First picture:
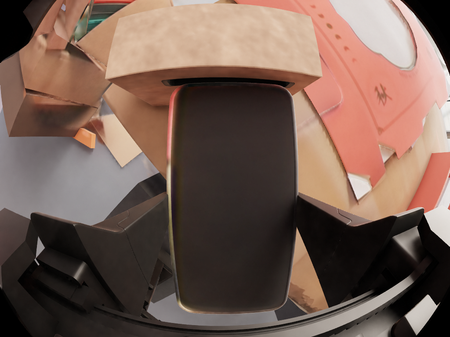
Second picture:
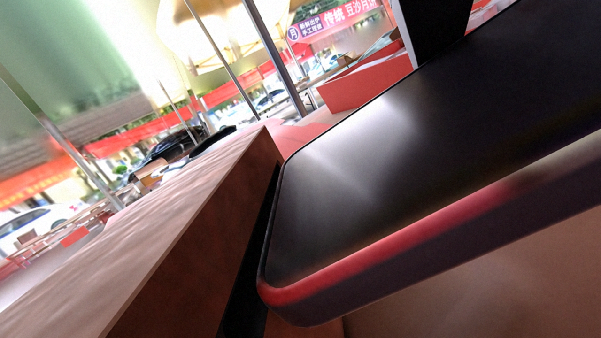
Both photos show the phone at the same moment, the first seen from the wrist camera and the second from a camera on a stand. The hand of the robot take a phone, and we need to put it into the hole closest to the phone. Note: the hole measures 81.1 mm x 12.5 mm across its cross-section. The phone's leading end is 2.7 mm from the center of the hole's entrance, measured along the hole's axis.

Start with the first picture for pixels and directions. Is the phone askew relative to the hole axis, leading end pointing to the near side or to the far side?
far side

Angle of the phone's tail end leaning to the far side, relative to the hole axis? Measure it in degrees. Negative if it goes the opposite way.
-9.4

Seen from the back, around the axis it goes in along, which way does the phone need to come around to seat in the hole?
Clockwise

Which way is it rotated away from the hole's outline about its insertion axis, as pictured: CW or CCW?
CCW

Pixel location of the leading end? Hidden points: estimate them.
(231, 84)

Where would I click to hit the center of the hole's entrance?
(229, 81)

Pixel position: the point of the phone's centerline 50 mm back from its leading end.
(233, 160)

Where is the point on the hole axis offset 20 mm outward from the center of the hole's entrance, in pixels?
(229, 109)

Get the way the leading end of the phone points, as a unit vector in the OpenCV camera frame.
[-0.01, -1.00, 0.03]

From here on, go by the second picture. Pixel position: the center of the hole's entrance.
(271, 221)

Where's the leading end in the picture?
(279, 215)

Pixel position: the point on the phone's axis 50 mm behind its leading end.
(414, 133)

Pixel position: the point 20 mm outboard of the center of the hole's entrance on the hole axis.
(325, 199)

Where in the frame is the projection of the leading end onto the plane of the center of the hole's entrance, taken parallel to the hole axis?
(272, 218)

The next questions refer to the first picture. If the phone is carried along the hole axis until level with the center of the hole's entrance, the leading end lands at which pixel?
(231, 81)
